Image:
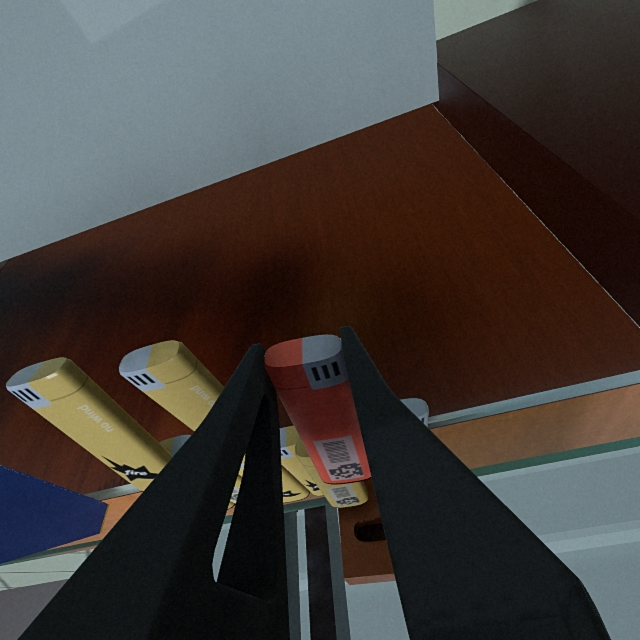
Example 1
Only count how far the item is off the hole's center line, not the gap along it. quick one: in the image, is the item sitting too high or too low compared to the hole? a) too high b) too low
a
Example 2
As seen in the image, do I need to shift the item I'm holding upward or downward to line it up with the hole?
downward
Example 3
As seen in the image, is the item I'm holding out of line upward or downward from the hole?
upward
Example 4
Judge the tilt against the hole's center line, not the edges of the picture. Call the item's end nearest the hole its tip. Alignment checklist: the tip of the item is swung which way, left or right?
right
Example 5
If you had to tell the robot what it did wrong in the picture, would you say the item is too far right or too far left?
I'd say it's too far left.
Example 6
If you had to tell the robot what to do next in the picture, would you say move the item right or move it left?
I'd say move it right.
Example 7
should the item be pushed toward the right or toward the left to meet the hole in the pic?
toward the right
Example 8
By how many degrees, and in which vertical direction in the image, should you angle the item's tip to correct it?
5° up
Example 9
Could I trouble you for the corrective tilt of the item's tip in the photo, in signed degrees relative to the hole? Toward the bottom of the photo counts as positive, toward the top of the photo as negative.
-5°
